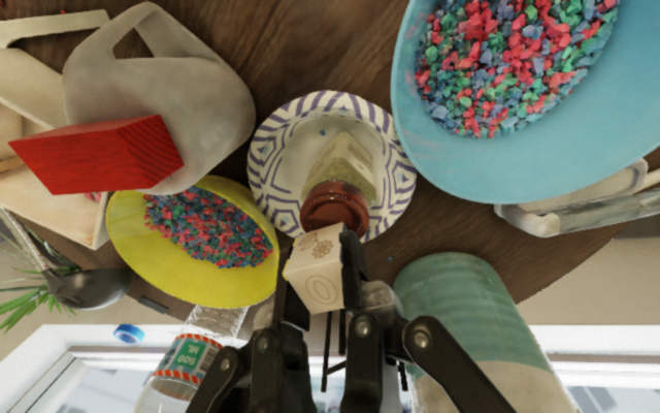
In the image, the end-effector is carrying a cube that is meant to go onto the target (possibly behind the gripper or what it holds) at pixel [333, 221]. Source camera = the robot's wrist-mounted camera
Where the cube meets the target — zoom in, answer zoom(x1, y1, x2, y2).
zoom(240, 160, 390, 310)
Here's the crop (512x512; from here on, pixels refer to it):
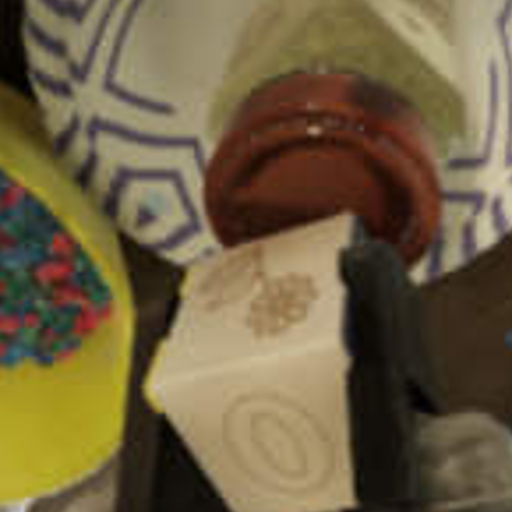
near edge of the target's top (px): [335, 105]
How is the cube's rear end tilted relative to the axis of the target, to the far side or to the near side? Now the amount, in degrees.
near side, 4 degrees
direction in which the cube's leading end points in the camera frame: [0.11, -0.49, 0.87]
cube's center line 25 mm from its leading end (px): [288, 416]
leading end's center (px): [307, 303]
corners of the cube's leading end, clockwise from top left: [189, 258], [355, 207], [421, 348], [265, 386]
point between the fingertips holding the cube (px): [282, 299]
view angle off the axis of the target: 37 degrees
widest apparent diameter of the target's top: 242 px
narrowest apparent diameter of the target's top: 192 px
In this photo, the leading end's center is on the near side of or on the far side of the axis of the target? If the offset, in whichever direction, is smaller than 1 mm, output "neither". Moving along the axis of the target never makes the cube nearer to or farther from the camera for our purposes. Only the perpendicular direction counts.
far side
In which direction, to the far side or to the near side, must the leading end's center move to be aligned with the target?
near side
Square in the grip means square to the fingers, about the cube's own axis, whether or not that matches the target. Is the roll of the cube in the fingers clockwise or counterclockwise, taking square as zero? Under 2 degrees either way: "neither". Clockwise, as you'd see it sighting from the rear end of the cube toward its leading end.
neither
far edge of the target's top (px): [307, 298]
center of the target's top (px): [320, 210]
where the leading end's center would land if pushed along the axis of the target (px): [316, 237]
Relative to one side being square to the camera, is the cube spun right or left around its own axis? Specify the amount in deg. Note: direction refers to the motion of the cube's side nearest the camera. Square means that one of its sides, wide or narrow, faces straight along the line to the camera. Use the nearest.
left, 31 degrees
